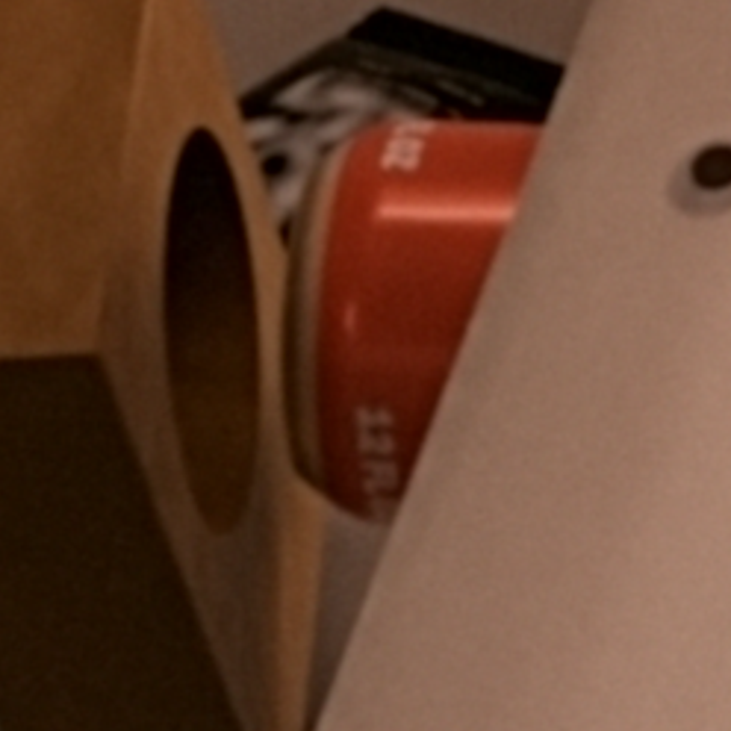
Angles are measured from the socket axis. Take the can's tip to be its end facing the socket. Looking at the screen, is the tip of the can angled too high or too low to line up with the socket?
Too high

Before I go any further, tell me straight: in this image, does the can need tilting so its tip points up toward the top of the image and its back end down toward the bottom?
No

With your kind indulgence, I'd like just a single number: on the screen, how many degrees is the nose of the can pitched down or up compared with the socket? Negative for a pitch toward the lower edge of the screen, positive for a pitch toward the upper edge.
+6°

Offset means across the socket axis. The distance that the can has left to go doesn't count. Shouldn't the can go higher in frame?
No
